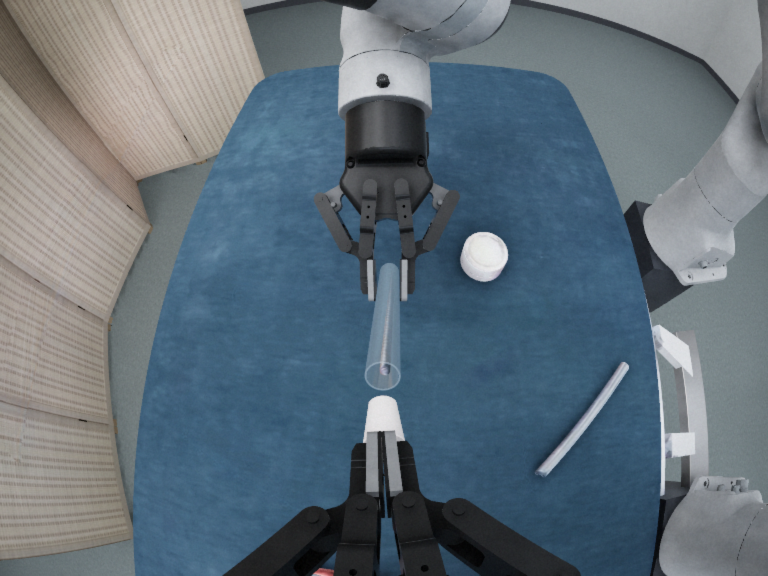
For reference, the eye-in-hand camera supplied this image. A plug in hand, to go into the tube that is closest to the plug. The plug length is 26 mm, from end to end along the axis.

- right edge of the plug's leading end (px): [396, 403]
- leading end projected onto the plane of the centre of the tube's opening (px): [383, 382]
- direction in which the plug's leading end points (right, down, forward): [-0.03, -0.58, 0.82]
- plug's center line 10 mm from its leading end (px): [383, 418]
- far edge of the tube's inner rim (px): [381, 389]
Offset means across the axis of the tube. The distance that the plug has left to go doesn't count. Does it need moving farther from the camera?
No.
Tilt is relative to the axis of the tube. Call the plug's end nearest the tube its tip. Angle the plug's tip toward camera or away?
away
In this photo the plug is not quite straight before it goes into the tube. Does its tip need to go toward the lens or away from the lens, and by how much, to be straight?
Away from the lens, 14°
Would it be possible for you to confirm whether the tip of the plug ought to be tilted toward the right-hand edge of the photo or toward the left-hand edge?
It ought to be tilted toward the right-hand edge.
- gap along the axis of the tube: 19 mm
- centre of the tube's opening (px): [382, 376]
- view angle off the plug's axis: 55°
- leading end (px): [382, 403]
